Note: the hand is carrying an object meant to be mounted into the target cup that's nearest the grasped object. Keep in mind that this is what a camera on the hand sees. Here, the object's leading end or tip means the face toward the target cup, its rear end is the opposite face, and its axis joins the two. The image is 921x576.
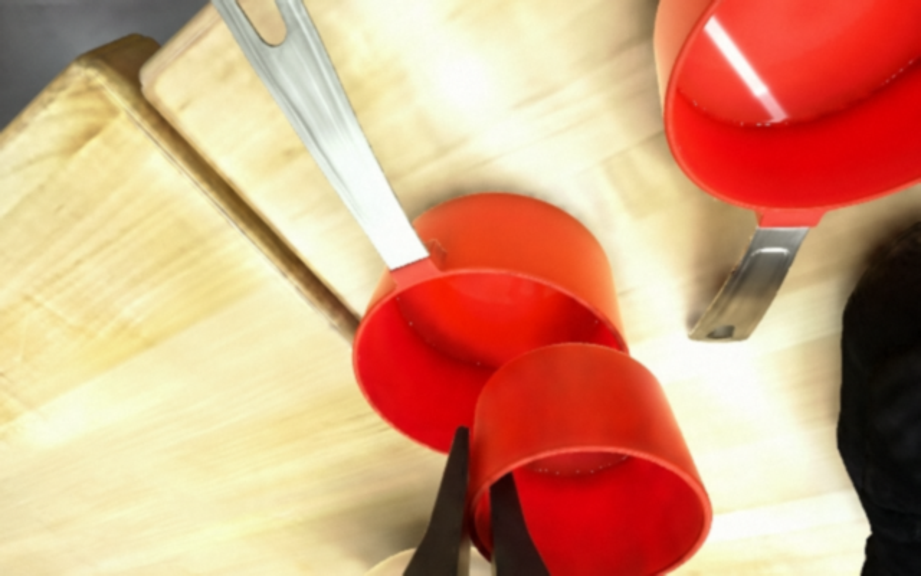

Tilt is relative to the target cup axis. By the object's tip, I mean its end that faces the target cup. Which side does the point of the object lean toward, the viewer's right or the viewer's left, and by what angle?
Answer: The viewer's left, 3°

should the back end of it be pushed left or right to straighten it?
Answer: left

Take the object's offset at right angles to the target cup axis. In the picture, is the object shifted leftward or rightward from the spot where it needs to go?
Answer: It's shifted rightward.

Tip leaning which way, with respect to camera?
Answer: Away from the camera.

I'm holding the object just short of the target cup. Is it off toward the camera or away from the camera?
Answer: It's off toward the camera.

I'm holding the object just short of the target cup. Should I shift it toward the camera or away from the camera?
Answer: I should shift it away from the camera.

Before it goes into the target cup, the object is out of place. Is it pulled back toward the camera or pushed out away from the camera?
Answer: Pulled back
